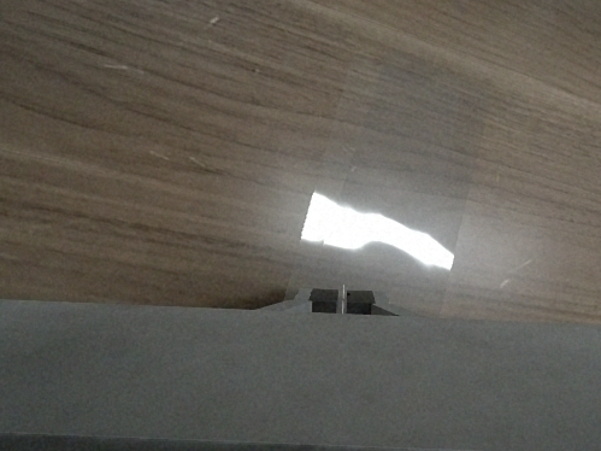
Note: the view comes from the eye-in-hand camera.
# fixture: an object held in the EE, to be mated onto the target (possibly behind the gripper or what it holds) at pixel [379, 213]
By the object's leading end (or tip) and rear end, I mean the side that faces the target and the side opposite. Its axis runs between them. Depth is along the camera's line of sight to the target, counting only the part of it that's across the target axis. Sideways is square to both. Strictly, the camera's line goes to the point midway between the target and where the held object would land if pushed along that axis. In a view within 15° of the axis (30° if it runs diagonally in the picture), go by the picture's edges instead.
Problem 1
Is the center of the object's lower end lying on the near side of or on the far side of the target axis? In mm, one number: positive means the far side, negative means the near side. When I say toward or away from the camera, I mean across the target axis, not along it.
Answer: 11.9

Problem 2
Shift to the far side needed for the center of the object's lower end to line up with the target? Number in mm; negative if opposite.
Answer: -11.9

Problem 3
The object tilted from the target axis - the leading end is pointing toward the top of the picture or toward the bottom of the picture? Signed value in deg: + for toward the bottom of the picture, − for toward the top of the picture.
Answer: 0.4

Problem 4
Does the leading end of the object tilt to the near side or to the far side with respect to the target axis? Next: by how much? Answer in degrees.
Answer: 1.1 degrees to the near side

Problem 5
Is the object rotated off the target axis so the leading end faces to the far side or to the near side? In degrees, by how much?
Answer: 1.1 degrees to the near side

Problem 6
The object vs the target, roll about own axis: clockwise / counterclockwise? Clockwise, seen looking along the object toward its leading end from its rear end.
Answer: clockwise

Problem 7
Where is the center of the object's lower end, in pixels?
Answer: x=404, y=204

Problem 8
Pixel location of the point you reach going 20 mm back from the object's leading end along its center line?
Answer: x=423, y=192

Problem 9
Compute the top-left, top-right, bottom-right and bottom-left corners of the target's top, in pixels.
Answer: x=352, y=49, x=467, y=93, x=409, y=398, x=263, y=370

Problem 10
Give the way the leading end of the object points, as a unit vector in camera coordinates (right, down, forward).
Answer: [-0.21, 0.15, 0.96]

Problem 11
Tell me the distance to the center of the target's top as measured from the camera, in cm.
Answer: 14.2 cm

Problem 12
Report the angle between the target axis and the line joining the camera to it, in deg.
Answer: 20.5

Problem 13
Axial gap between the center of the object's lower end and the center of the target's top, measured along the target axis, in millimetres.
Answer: 2.6 mm

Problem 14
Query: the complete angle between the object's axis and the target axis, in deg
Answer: 1.2
